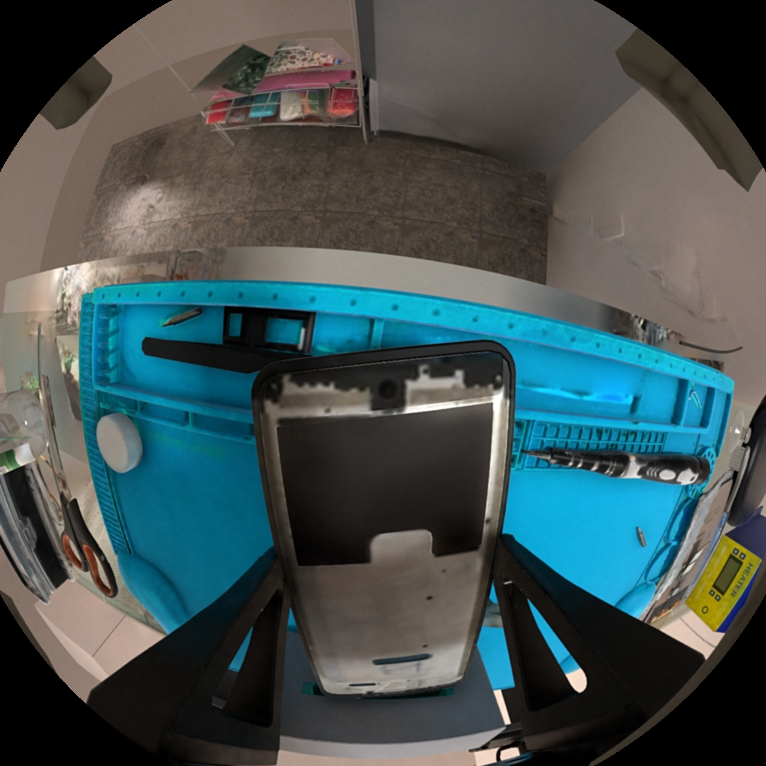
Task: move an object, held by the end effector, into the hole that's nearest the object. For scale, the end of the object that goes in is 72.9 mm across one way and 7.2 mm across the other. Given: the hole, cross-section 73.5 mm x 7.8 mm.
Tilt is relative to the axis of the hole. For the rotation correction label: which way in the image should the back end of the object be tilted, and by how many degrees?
Right, 9°
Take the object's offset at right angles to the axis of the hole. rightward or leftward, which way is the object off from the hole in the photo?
rightward
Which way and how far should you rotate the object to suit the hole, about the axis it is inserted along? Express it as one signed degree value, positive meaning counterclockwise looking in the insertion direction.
-2°
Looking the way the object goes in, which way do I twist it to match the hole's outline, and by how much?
Clockwise, 2°
